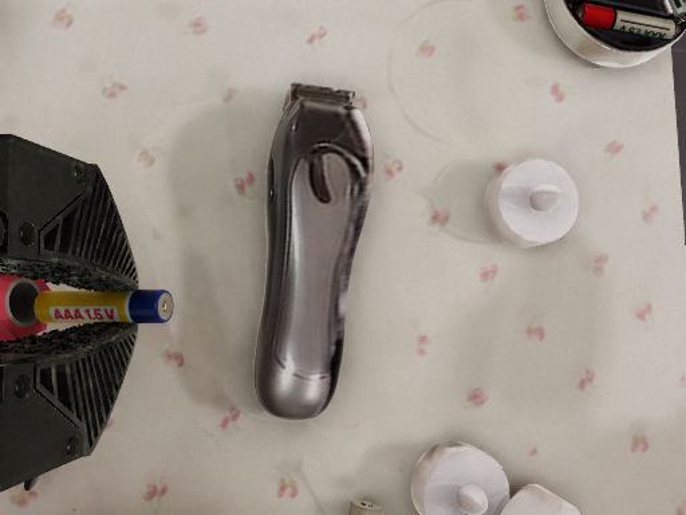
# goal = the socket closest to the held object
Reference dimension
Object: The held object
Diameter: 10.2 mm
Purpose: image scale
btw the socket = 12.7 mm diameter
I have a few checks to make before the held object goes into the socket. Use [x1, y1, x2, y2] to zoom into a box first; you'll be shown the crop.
[0, 190, 180, 370]
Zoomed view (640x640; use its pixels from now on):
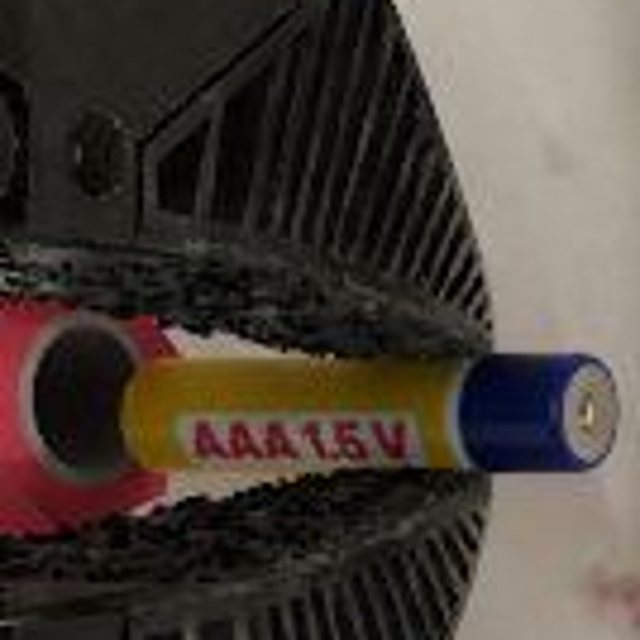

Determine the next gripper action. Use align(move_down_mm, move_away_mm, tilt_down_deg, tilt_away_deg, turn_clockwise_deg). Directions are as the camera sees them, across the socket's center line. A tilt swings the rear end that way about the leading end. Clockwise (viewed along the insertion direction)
align(-1.9, -3.7, -3, 0, 0)
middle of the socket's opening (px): [88, 398]
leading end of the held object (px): [157, 414]
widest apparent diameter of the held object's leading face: 116 px
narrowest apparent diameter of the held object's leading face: 83 px
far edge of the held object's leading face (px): [198, 411]
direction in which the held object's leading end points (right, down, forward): [-0.96, 0.03, 0.29]
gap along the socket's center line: 3.9 mm
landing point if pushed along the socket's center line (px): [121, 417]
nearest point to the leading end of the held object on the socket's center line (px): [125, 395]
